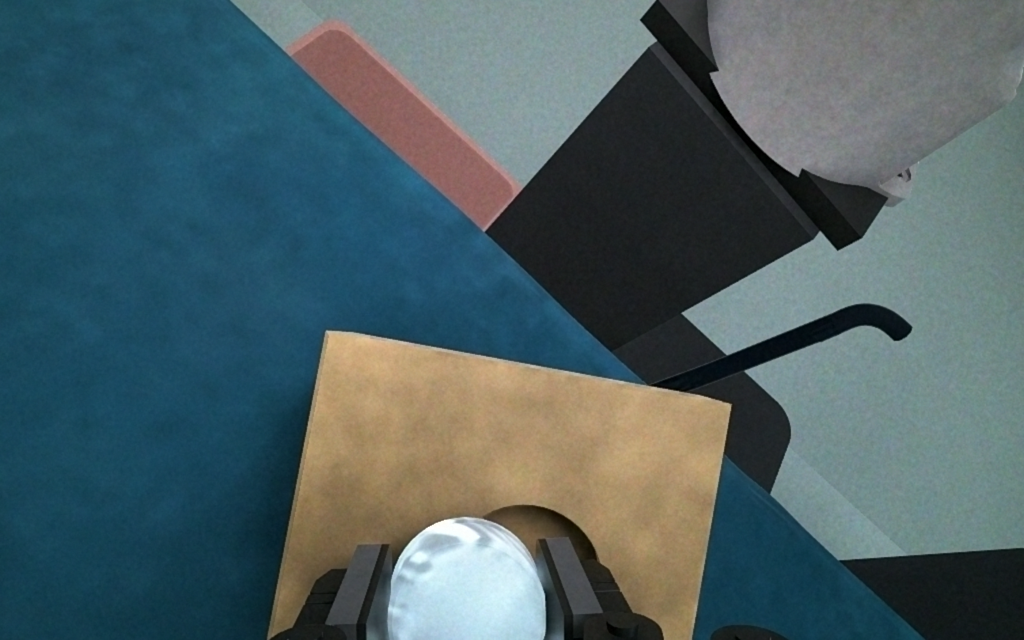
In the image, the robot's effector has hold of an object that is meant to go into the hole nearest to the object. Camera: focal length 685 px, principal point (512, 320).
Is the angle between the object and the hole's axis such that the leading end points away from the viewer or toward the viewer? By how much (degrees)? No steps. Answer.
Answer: away, 1 degree
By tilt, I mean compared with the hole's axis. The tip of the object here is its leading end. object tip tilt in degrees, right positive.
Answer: -4
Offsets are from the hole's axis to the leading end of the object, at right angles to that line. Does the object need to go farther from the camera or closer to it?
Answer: Farther from the camera, by 2.8 mm.
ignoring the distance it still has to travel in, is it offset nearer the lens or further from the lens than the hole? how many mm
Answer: nearer the lens, 2.8 mm
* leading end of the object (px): (465, 590)
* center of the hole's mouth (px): (524, 583)
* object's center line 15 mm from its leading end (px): (465, 617)
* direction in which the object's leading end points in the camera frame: [-0.06, 0.04, 1.00]
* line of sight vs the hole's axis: 19 degrees
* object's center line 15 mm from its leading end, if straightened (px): (460, 618)
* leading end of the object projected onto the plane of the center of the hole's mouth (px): (469, 568)
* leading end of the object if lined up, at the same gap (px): (525, 607)
